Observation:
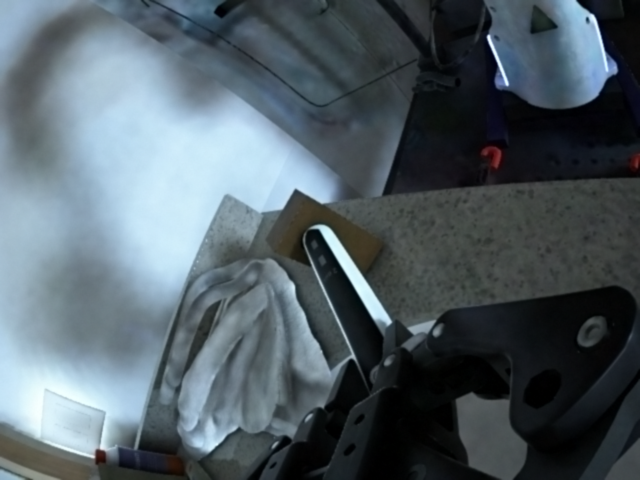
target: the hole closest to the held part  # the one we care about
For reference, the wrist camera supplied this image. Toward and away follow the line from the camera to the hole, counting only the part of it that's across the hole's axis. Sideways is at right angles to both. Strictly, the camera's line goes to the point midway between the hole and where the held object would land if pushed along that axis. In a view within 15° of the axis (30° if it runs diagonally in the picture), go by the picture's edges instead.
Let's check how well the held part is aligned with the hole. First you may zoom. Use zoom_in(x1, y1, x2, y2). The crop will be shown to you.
zoom_in(250, 180, 400, 330)
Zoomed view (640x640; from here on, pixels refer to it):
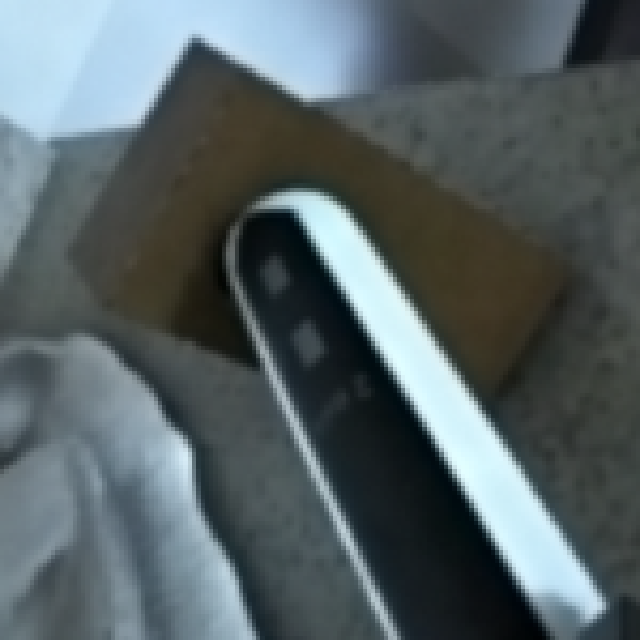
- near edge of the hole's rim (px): (236, 213)
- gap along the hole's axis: 7.2 mm
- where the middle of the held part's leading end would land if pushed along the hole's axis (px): (271, 228)
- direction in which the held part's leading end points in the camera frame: [-0.28, -0.52, 0.81]

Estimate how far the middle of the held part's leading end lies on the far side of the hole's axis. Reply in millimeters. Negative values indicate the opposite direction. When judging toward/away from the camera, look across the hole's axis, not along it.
-6.4

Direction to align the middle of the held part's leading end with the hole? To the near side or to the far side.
far side
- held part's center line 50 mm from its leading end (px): (381, 417)

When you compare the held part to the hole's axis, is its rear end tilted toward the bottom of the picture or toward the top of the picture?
down

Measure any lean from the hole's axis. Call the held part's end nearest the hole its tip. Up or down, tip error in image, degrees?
Up 12°

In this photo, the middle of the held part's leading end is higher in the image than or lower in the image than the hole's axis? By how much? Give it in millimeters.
higher, 2.2 mm

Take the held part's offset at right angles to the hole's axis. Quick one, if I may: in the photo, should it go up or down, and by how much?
Down, 2.2 mm
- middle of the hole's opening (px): (284, 255)

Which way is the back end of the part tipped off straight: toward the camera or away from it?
The back end is tipped toward the camera.

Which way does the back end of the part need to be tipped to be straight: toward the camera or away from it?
The back end needs to be tipped away from the camera.
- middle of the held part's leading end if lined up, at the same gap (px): (302, 271)
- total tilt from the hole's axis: 12 degrees
